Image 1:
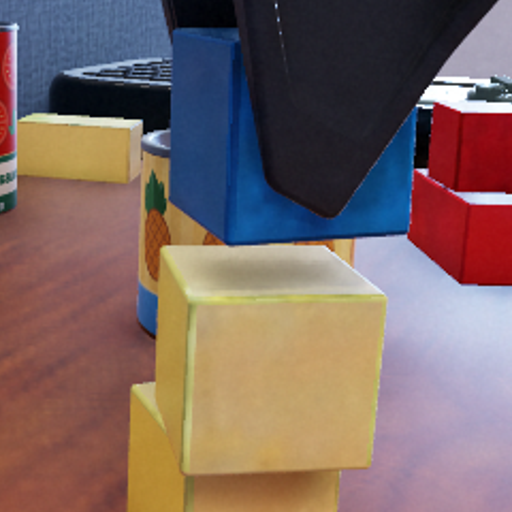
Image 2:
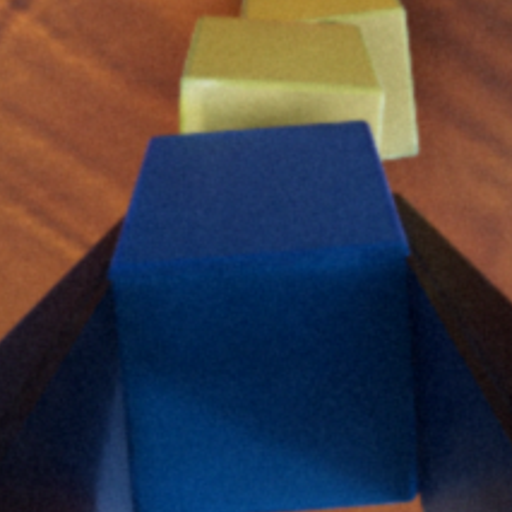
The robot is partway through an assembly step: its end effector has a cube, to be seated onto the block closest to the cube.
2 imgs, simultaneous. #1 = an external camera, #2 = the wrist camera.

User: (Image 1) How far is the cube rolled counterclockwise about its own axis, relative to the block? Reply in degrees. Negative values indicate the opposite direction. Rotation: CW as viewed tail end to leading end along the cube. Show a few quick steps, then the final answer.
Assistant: Across its leading end, its midline runs from (194, 223) to (366, 214)
Matched to the block, that would run from (191, 221) to (370, 216)
So it's rolled about 6° counterclockwise
Answer: 6
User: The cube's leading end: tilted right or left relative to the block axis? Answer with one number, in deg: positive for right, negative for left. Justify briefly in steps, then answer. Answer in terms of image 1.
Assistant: Leading end at (281, 218)
10 mm back along its center line: (284, 157)
If it were straight, that would be at (286, 157)
The difference has a component of 1.2 px left
At about 6.45 px/mm, that's 1.2 / 6.45 = 0.2 mm
Its tail end leans asin(0.2 / 10) = 1° that way, so its leading end points right
Answer: 1
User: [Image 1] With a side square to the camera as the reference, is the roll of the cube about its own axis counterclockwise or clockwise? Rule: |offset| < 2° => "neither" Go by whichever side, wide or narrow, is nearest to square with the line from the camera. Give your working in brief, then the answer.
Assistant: Across its leading end, its midline runs from (194, 223) to (366, 214)
Square to the camera, that would run from (189, 214) to (377, 223)
So it's rolled about 24° counterclockwise
Answer: Counterclockwise
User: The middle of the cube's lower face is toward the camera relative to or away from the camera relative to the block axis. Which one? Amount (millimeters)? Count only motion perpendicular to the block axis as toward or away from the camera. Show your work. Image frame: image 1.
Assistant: Image 1: leading end at (281, 218), block at (264, 268)
Image 2: leading end at (266, 229), block at (279, 183)
Let g be the gap along the axis, d the offset away from image 1's camera, and s the offset to the right in image 1
s ≈ 2.3 mm
In image 1 it looks 8.0 mm out along the axis: 0.96 g + 0.29 d = 8.0
In image 2 it looks -1.9 mm across the axis (right is positive): 0.92 d - 0.38 s = -1.9
Solving: g = 8.7 mm, d = -1.1 mm
Answer: Toward, 1.1 mm
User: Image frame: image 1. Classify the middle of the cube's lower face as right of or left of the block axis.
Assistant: Right
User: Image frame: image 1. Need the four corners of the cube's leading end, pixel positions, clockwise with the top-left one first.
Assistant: (166, 202), (326, 194), (413, 237), (226, 248)
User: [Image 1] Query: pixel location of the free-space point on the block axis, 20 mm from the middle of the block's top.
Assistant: (271, 147)
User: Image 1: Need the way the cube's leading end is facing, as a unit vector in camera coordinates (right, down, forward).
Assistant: [-0.01, 0.98, 0.21]
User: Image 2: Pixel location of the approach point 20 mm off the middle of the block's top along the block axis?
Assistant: (282, 269)
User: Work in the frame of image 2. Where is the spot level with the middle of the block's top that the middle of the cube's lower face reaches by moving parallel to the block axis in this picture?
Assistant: (266, 195)
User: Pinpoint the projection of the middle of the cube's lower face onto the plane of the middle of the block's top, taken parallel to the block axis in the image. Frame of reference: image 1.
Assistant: (278, 271)
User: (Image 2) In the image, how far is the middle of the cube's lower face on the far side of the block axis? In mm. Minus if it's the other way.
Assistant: 1.8
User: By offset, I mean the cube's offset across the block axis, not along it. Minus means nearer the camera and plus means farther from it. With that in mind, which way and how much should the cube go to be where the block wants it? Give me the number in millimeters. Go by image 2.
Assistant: -1.8 mm
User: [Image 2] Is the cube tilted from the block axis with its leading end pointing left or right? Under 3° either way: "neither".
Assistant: neither
